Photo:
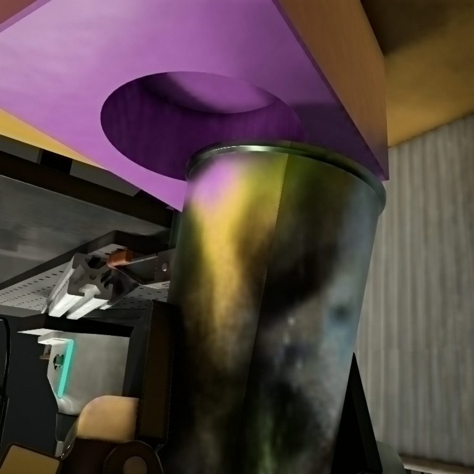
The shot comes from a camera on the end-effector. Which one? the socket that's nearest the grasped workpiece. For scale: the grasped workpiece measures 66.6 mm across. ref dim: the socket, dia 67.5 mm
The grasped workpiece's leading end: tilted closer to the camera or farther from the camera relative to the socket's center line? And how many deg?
2° closer
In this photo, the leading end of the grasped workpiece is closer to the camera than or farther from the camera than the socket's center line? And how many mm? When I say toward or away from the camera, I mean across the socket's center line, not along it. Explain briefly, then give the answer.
Leading end at [282, 191], socket at [204, 140]
Gap along the axis ≈ 14.0 mm
Pushed straight in, it lands at [284, 154]
Its miss has a component of 8.5 px farther from the camera
Scale that way ≈ 1.52 px/mm
Offset = 8.5 / 1.52 = 5.6 mm
Final answer: 5.6 mm farther
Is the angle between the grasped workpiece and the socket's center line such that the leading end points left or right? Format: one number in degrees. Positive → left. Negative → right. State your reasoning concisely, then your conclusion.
Leading end at [282, 191]
50 mm back along its center line: [255, 339]
If it were straight, that would be at [276, 342]
The difference has a component of 20.1 px left
At about 3.3 px/mm, that's 20.1 / 3.3 = 6.1 mm
Its tail end leans asin(6.1 / 50) = 7° that way, so its leading end points right
Final answer: -7
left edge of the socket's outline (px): [103, 132]
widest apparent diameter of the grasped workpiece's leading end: 202 px
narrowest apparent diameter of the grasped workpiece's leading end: 83 px
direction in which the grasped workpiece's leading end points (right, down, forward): [0.19, -0.94, 0.29]
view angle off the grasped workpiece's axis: 66°
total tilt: 7°
